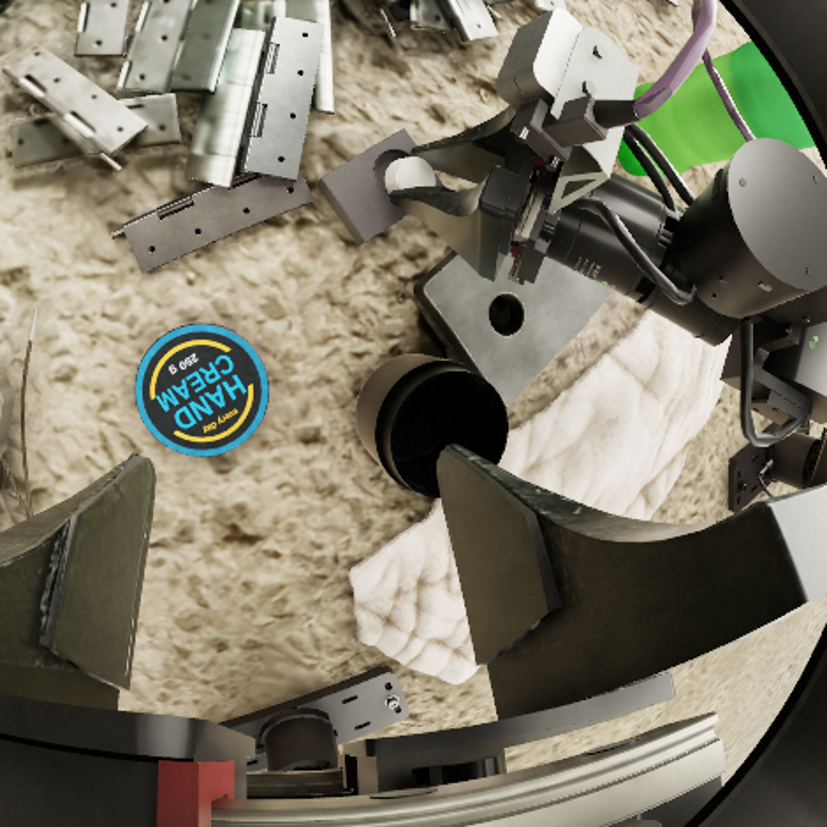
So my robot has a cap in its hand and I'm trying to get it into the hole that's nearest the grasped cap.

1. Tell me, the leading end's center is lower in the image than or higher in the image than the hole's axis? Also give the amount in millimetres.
Lower, 8 mm
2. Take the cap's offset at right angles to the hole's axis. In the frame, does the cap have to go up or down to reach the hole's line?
It has to go up in the frame.
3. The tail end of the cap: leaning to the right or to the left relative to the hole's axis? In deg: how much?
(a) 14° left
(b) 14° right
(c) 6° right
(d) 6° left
b
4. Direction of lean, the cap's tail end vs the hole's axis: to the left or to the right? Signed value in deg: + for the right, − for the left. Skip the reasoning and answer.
+14
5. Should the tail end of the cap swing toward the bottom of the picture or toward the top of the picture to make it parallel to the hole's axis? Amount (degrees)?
Up, 7°
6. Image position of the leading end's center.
(403, 181)
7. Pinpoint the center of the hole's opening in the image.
(397, 172)
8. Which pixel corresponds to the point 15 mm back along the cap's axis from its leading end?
(416, 179)
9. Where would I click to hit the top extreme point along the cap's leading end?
(404, 159)
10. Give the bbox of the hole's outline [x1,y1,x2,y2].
[373, 149, 420, 195]
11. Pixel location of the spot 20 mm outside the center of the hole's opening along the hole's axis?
(407, 164)
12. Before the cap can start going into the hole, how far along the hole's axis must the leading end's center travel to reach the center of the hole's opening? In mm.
Can't tell exactly from this far: about 0 to 21 mm. A closer look would settle it.
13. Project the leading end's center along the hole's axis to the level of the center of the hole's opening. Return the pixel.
(401, 183)
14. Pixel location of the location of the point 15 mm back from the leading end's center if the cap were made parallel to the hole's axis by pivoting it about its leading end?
(411, 176)
